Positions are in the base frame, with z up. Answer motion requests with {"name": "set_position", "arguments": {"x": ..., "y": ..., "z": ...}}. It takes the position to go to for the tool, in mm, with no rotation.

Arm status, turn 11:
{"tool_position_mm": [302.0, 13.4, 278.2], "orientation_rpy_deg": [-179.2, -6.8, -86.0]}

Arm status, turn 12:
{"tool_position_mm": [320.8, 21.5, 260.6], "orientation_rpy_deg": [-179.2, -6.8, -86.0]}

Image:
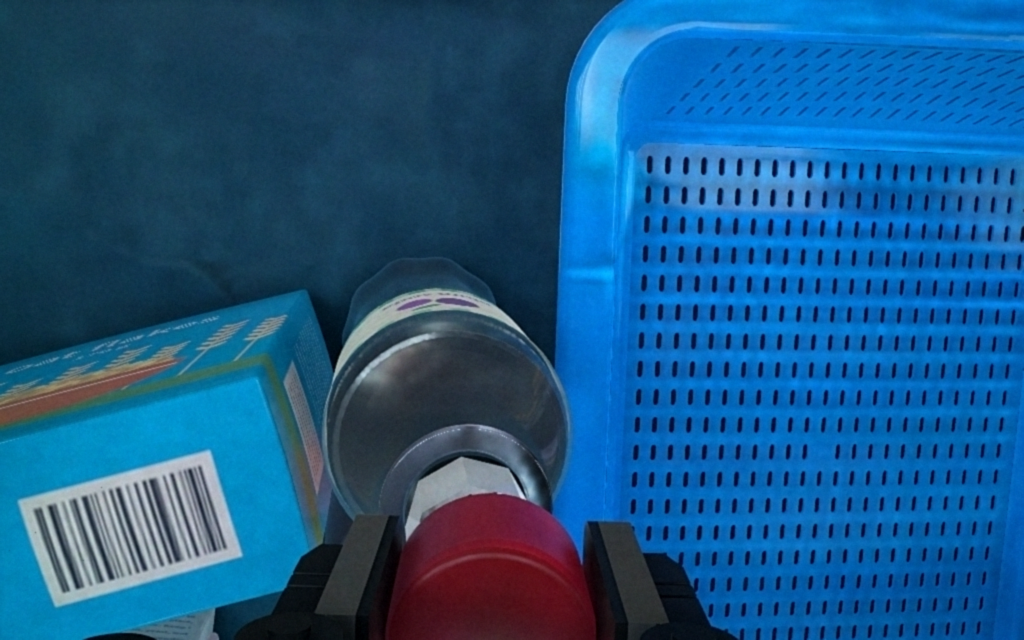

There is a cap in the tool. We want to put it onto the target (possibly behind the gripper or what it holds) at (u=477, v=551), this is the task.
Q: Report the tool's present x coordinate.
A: 320.8
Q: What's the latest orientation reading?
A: [-179.2, -6.8, -86.0]
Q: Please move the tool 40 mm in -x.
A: {"name": "set_position", "arguments": {"x": 280.8, "y": 21.5, "z": 260.6}}
